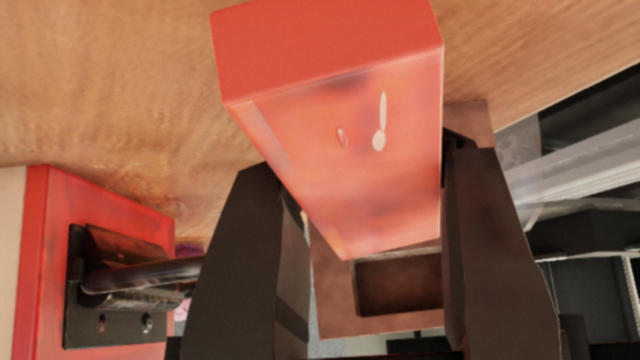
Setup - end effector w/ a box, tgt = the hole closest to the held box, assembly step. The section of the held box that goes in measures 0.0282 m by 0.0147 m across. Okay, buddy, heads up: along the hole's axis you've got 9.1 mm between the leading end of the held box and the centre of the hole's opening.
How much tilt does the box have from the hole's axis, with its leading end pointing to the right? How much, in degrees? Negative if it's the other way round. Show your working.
Leading end at (383, 225)
50 mm back along its center line: (369, 158)
If it were straight, that would be at (374, 181)
The difference has a component of 4.5 px to the left
At about 5.23 px/mm, that's 4.5 / 5.23 = 0.9 mm
Its rear end leans asin(0.9 / 50) = 1° that way, so its leading end points to the right
Answer: 1
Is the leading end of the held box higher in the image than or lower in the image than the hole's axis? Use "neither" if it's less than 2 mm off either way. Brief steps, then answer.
Leading end at (383, 225), hole at (406, 280)
Gap along the axis ≈ 9.1 mm
Pushed straight in, it lands at (385, 230)
Its miss has a component of 50.7 px toward the top of the picture
Scale that way ≈ 3.47 px/mm
Offset = 50.7 / 3.47 = 14.6 mm
Answer: higher
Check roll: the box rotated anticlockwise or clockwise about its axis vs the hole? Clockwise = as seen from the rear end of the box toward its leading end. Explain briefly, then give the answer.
Across its leading end, its midline runs from (335, 237) to (433, 213)
Matched to the hole, that would run from (334, 231) to (434, 218)
So it's rolled about 6° anticlockwise
Answer: anticlockwise
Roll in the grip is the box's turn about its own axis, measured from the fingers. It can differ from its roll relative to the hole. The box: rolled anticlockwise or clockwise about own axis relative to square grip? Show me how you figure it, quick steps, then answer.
Across its leading end, its midline runs from (335, 237) to (433, 213)
Square in the fingers, that would run from (334, 229) to (434, 220)
So it's rolled about 9° anticlockwise
Answer: anticlockwise
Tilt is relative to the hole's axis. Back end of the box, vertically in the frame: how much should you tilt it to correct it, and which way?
5°, down
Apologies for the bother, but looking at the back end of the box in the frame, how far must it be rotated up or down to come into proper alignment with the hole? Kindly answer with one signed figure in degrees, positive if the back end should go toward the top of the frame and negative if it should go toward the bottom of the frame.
-5°
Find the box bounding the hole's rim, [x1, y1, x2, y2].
[348, 243, 466, 318]
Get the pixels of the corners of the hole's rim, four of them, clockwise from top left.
(348, 257), (455, 243), (466, 305), (356, 318)
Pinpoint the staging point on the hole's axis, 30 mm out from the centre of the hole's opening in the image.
(406, 271)
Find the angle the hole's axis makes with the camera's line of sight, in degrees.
4
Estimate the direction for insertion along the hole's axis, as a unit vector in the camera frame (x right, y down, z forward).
[0.15, 0.25, 0.96]
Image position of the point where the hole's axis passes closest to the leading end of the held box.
(406, 278)
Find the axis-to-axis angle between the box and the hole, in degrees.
5
